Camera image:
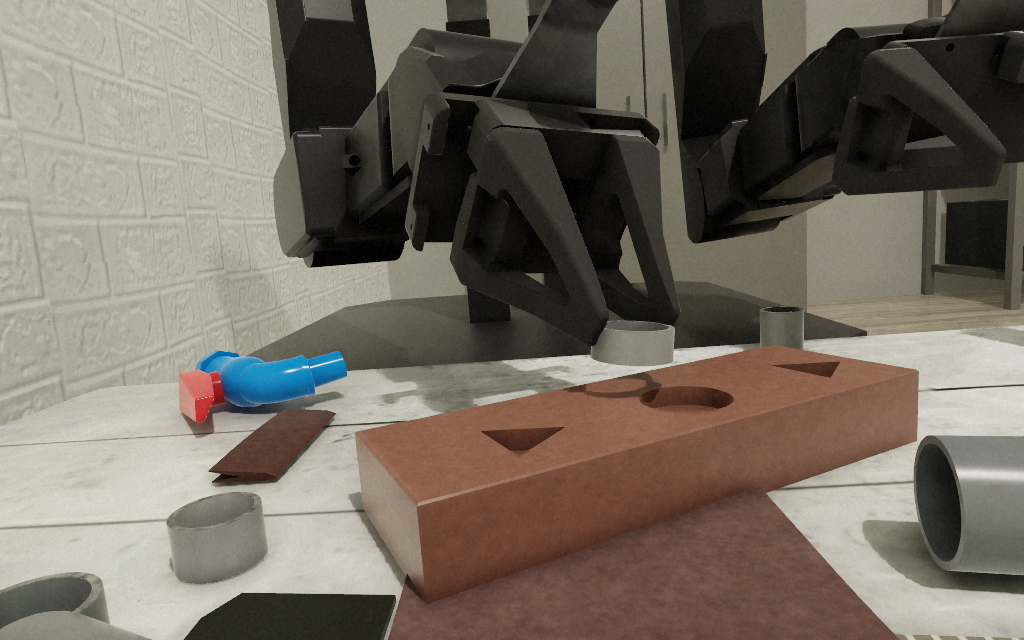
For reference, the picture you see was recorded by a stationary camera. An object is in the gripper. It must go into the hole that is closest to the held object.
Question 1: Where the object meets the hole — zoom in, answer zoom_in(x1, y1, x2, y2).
zoom_in(460, 170, 820, 530)
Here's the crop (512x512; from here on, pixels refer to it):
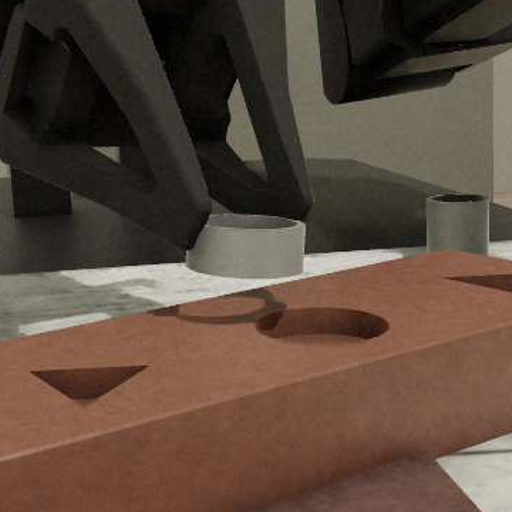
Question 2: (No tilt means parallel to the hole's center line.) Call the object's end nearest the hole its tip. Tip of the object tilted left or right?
Left
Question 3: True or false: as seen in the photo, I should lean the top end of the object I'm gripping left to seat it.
True
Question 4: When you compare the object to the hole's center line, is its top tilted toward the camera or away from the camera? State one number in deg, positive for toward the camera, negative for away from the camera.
-2
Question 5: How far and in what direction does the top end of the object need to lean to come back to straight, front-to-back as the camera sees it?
2° toward the camera
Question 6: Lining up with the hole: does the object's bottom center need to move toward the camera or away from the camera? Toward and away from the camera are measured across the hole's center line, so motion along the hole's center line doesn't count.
Toward
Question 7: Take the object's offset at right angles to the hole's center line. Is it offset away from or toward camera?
Away
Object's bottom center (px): (243, 267)
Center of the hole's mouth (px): (320, 324)
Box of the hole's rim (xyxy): [254, 307, 389, 344]
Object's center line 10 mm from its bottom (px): (245, 225)
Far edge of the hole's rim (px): (317, 307)
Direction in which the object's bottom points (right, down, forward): [-0.01, 0.99, 0.13]
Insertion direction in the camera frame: [0.07, 0.99, 0.15]
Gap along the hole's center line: 11.2 mm
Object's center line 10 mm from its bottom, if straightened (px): (241, 226)
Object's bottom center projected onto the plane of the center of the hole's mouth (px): (245, 313)
